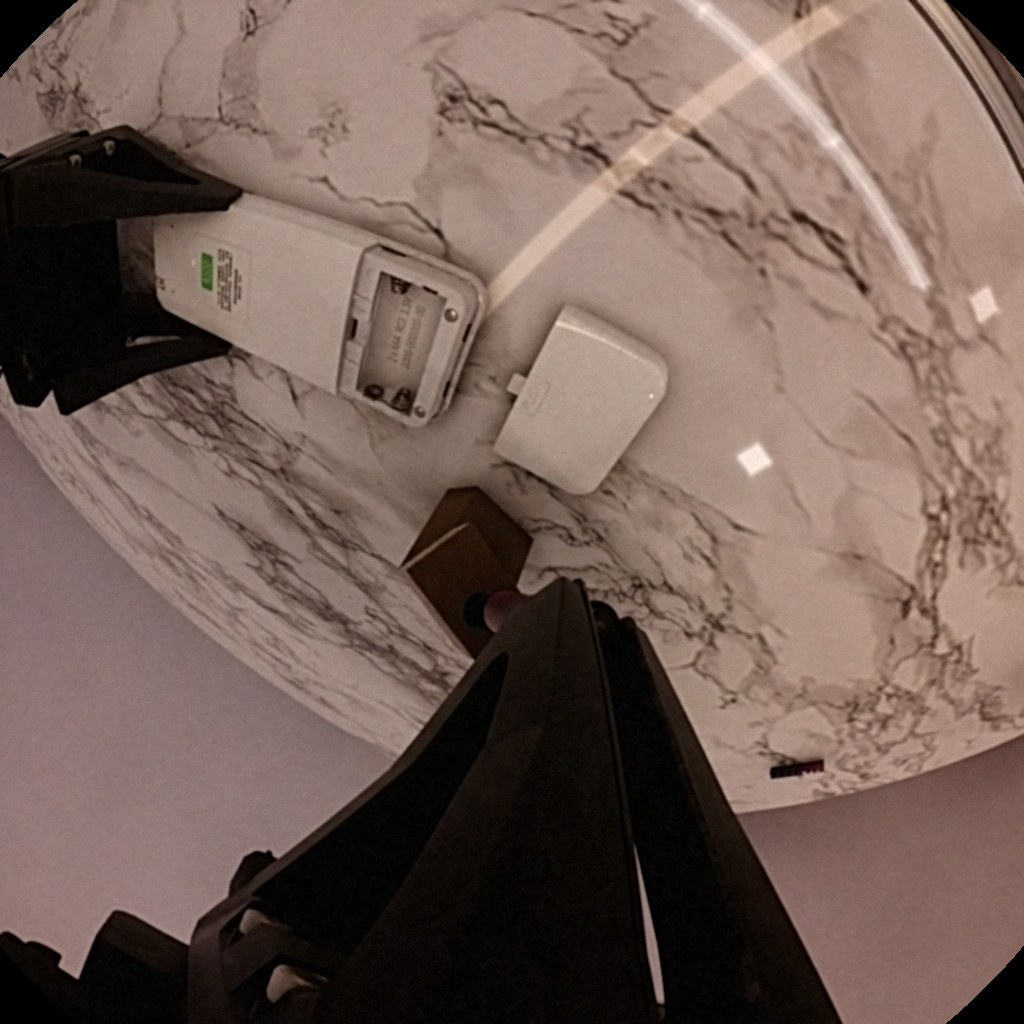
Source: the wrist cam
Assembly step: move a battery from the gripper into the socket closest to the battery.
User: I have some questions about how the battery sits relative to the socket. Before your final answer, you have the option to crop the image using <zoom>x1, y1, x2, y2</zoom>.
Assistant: <zoom>420, 520, 570, 670</zoom>
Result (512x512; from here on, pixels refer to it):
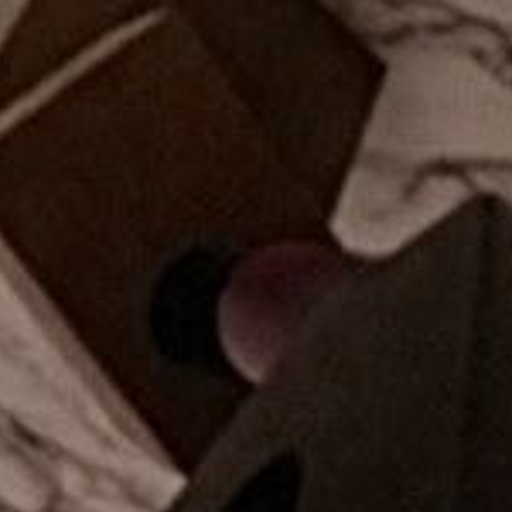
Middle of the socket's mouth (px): [215, 312]
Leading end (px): [283, 315]
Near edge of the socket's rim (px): [152, 295]
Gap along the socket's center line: 27.3 mm
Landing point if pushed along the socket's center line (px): [182, 290]
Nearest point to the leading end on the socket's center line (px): [323, 341]
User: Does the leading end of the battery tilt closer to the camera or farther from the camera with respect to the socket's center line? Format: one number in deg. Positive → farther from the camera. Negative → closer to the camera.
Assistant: -0.6
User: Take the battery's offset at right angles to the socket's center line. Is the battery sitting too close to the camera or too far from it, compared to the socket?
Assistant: Too close
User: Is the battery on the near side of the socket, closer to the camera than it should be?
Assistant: Yes
